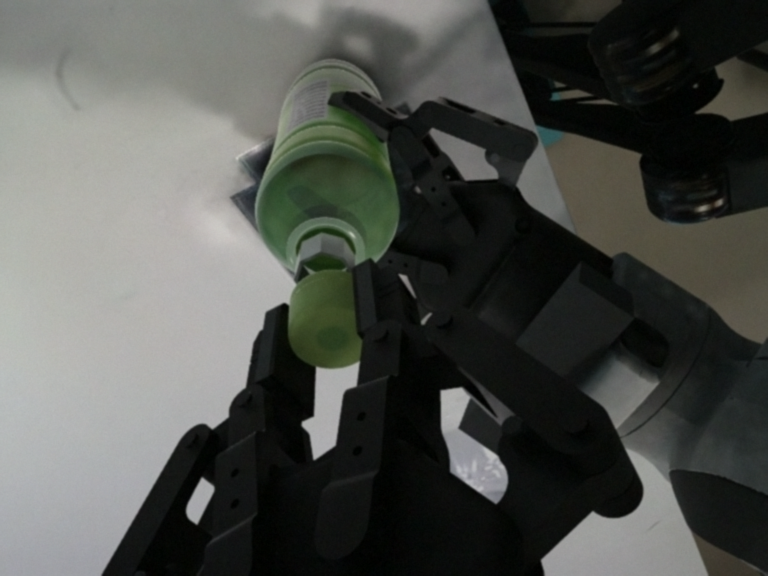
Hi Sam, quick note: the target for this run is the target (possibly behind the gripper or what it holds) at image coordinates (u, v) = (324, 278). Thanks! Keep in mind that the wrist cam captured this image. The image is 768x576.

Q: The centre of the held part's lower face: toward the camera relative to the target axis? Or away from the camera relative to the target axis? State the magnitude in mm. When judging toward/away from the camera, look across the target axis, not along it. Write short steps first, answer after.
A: Leading end at [332, 304], target at [324, 278]
Gap along the axis ≈ 27.2 mm
Pushed straight on, it lands at [333, 262]
Its miss has a component of 15.8 px toward the camera
Scale that way ≈ 2.17 px/mm
Offset = 15.8 / 2.17 = 7.3 mm
So: Toward, 7.3 mm
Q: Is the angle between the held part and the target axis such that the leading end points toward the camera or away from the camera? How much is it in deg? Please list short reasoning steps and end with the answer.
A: If it were straight, the held part would be seen about 36° from end-on
It's seen about 38° from end-on
Its rear end leans 38 - 36 = 2° away from the camera, so its leading end points toward the camera
So: Toward, 2°
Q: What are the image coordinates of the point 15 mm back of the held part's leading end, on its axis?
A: [332, 332]
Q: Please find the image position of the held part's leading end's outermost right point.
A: [374, 305]
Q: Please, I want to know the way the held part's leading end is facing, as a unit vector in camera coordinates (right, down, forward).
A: [-0.08, -0.59, 0.80]
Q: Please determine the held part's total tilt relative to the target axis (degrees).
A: 2°
